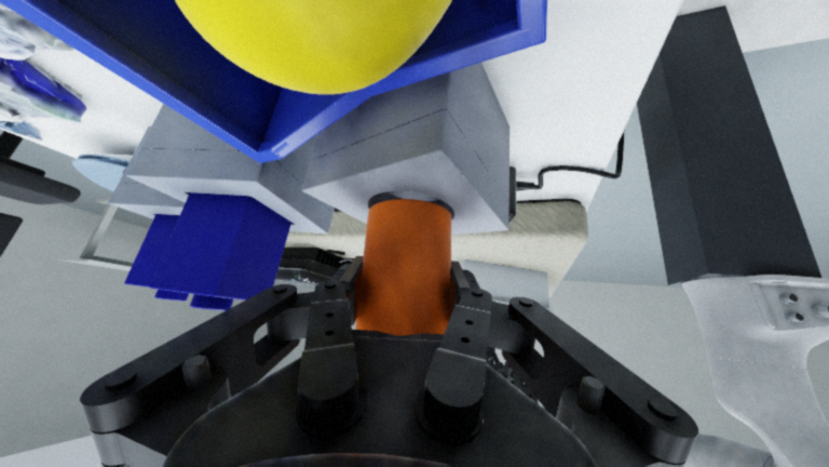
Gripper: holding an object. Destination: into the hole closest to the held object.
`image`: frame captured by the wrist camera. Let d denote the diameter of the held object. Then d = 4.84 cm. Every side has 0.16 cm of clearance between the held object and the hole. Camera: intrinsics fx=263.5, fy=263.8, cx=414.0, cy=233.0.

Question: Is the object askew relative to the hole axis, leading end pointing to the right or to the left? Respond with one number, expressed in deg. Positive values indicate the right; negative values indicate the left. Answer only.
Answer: -4.2
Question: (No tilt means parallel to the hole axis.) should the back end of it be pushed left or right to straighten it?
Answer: left
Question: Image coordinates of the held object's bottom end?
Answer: (410, 216)
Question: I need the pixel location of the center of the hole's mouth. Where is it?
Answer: (410, 211)
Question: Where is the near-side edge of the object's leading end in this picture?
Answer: (412, 198)
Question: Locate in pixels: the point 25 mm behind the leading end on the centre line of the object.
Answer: (407, 258)
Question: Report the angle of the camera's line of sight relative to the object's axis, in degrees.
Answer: 69.1
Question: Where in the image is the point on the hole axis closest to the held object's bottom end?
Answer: (409, 219)
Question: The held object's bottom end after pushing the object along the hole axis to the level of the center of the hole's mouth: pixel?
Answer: (411, 208)
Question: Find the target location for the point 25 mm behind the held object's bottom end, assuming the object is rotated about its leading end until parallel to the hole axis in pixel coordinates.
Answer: (404, 257)
